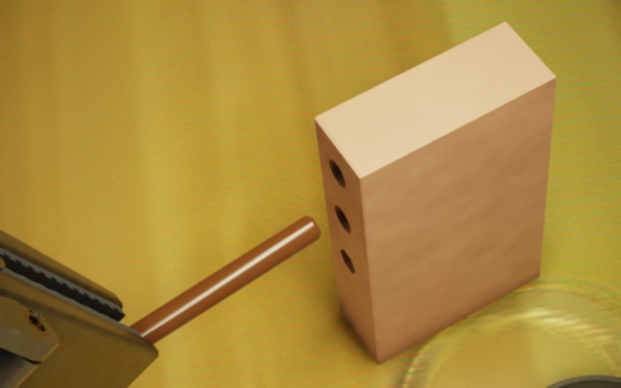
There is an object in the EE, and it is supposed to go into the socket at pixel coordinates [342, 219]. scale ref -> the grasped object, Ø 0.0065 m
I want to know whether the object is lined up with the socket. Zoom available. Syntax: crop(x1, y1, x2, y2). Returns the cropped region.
crop(220, 120, 380, 280)
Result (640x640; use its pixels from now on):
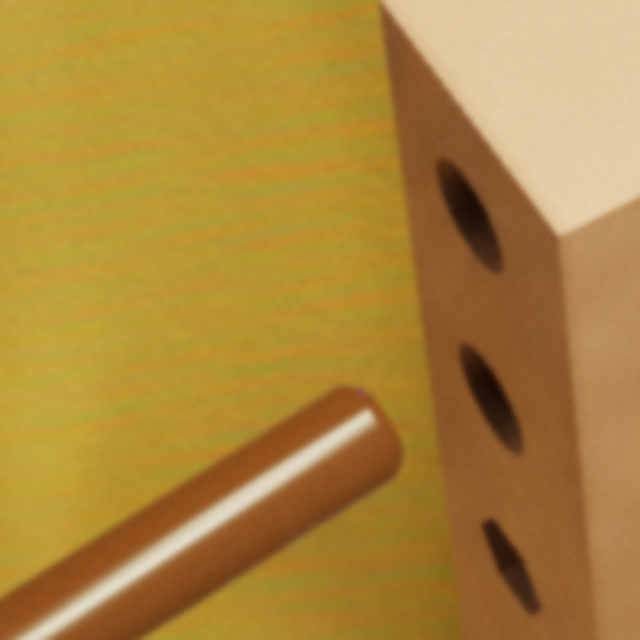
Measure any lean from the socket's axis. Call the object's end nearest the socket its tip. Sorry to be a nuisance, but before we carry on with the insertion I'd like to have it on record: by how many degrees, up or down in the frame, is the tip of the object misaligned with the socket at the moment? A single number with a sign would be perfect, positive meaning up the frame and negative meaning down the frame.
+5°
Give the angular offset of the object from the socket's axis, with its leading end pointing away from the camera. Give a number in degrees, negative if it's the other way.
+4
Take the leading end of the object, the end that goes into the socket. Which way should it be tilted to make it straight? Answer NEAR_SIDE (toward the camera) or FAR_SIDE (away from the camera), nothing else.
NEAR_SIDE
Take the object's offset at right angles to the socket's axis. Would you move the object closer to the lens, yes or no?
No
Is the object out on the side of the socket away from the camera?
No
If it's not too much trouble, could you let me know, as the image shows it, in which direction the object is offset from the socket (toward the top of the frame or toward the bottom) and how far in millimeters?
Toward the top of the frame, 1.8 mm
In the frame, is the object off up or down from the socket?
up
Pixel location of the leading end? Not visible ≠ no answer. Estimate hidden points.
[378, 424]
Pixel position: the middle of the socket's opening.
[491, 399]
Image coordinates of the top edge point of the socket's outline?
[461, 342]
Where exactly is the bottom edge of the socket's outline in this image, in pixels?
[520, 455]
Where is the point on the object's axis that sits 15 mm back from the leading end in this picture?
[170, 556]
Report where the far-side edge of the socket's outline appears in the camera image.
[478, 405]
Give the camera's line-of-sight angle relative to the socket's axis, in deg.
76°
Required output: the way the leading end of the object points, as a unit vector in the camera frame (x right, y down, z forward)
[0.81, -0.51, 0.29]
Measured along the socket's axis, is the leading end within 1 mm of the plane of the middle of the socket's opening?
no
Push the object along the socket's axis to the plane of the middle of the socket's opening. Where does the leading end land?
[500, 360]
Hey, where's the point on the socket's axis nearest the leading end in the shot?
[371, 461]
